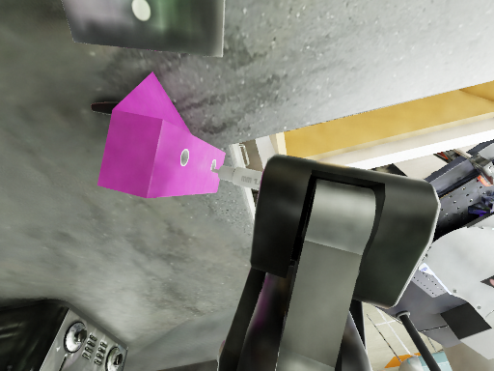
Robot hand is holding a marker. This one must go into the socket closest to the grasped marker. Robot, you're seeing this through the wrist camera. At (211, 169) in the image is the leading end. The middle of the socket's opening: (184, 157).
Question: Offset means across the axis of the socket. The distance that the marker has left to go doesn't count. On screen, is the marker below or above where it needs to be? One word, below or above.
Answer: below
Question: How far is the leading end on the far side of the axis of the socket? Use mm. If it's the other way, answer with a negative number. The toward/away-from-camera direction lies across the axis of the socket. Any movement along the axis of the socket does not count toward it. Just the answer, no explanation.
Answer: -8.5
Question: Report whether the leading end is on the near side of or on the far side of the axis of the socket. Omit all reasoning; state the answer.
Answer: near side
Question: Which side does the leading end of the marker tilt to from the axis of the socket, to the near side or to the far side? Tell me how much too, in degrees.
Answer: far side, 4 degrees
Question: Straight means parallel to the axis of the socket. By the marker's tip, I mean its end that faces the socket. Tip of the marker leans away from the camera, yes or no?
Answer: Yes
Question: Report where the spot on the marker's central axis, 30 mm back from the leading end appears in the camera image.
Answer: (253, 179)
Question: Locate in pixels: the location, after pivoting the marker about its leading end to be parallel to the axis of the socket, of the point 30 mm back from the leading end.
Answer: (254, 179)
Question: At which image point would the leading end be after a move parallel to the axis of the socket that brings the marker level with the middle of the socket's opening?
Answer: (178, 162)
